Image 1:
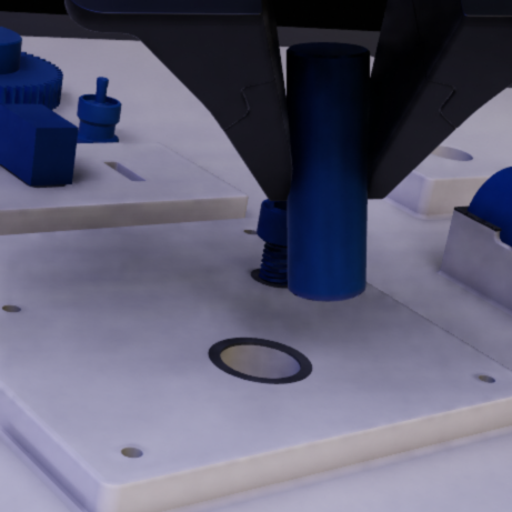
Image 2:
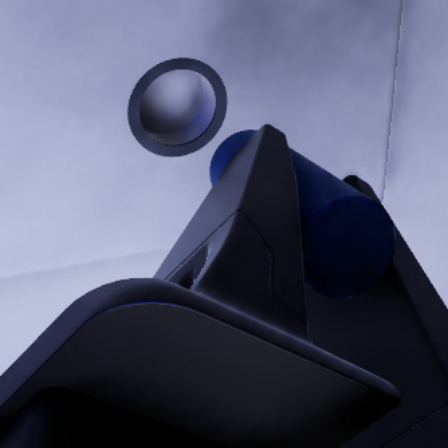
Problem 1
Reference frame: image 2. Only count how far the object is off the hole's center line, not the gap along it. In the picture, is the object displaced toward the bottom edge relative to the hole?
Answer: Yes
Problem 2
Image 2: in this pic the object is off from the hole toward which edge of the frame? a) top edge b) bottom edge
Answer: b
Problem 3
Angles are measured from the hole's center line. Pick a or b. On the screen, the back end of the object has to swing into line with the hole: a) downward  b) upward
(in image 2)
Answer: a
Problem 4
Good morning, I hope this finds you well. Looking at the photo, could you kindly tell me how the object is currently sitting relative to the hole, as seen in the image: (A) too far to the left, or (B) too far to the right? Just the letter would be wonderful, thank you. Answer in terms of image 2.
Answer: B
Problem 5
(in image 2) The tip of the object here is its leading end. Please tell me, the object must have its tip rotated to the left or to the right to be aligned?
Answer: To the left.
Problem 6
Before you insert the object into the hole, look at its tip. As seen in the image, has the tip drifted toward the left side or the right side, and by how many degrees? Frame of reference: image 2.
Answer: The right side, 6 degrees
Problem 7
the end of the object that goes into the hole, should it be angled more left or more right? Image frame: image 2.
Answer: left
